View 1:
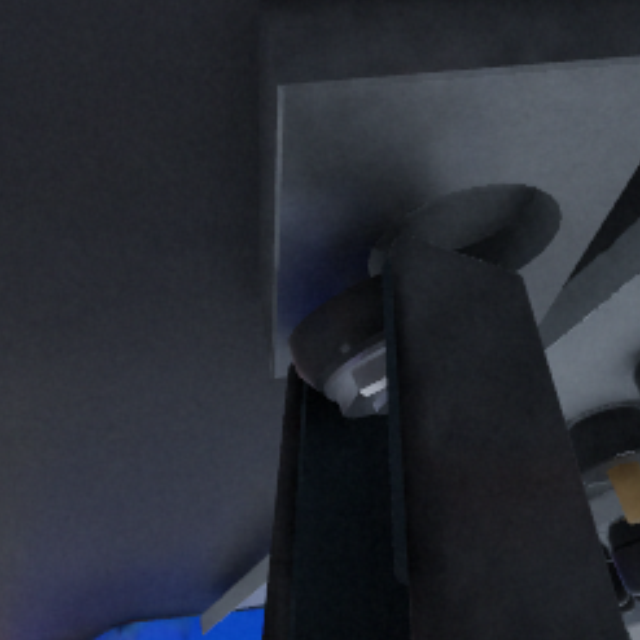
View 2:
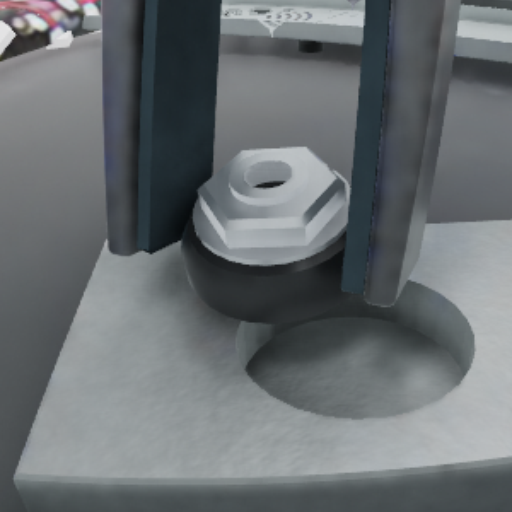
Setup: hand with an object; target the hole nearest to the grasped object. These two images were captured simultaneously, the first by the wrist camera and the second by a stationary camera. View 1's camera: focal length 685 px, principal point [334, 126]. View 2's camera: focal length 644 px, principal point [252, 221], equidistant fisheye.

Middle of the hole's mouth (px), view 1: [465, 246]
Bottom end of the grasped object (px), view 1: [369, 312]
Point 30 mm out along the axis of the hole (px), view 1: [534, 428]
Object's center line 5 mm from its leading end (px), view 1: [381, 339]
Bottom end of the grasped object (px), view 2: [279, 252]
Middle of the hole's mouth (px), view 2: [356, 334]
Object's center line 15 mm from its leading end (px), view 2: [268, 174]
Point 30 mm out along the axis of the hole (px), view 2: [361, 127]
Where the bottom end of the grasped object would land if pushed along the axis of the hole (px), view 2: [280, 275]
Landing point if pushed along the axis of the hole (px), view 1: [363, 290]
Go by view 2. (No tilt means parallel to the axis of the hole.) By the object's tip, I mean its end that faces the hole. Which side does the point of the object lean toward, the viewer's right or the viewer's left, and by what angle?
The viewer's right, 4°
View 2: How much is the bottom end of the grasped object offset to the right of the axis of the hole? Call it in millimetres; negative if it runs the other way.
-11.2
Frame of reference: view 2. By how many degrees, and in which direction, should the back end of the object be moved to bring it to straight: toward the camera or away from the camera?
13°, away from the camera
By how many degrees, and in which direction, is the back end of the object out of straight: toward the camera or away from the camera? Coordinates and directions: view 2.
13°, toward the camera
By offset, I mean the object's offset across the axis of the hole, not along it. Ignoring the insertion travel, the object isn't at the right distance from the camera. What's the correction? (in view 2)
Bring it closer to the camera.
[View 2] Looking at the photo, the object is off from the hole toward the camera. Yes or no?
No
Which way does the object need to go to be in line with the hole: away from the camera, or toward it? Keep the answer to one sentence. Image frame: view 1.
It needs to go toward the camera.
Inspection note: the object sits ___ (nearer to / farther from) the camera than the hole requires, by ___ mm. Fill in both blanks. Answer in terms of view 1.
Farther from, 4.4 mm
